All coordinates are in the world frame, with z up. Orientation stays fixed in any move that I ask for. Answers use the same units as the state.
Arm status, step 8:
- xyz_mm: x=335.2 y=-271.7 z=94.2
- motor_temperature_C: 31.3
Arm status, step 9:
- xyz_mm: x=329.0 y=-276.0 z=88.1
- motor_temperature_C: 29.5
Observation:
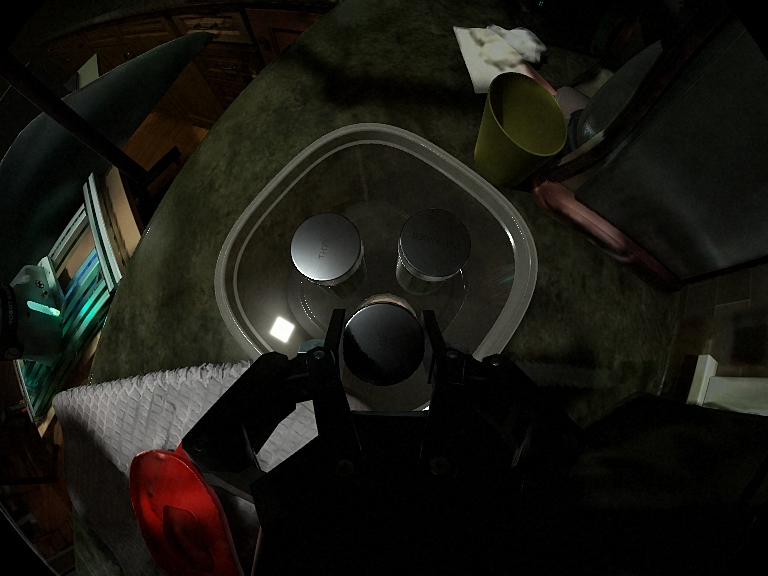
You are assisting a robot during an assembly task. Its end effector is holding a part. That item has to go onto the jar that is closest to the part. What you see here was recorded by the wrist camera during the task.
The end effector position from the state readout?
x=329.0 y=-276.0 z=88.1

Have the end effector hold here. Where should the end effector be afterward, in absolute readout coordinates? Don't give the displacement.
x=329.0 y=-276.0 z=88.1
